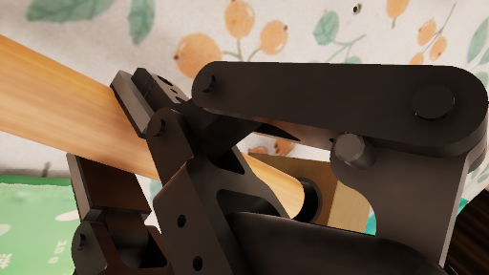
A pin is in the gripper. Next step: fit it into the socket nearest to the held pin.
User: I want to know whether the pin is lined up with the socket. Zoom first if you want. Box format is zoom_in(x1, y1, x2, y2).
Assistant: zoom_in(240, 150, 340, 250)
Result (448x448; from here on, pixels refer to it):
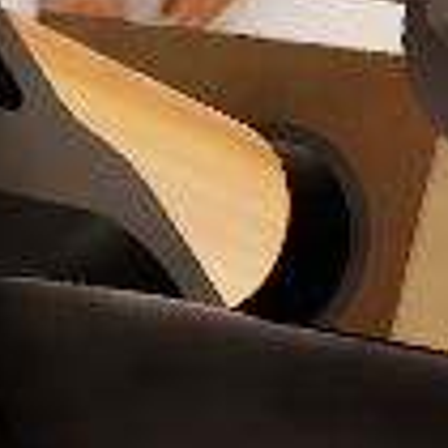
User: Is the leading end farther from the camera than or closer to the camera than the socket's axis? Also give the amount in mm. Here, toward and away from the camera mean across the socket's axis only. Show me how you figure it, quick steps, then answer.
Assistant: Leading end at (209, 217), socket at (257, 240)
Gap along the axis ≈ 11.7 mm
Pushed straight in, it lands at (257, 237)
Its miss has a component of 0.6 px farther from the camera
Scale that way ≈ 6.0 px/mm
Offset = 0.6 / 6.0 = 0.1 mm
Answer: Farther, 0.1 mm
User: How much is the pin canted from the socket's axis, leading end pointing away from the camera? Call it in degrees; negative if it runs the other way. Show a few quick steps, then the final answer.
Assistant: If it were straight, the pin would be seen about 37° from end-on
It's seen about 40° from end-on
Its rear end leans 40 - 37 = 3° farther from the camera, so its leading end points closer to the camera
Answer: -3
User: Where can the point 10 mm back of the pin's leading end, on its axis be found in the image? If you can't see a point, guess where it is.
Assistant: (163, 199)
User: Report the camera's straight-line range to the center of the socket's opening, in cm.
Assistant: 19.5 cm
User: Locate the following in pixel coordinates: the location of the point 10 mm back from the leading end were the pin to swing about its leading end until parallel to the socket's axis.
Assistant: (165, 199)
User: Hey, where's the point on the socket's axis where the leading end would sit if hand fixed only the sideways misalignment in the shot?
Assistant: (209, 220)
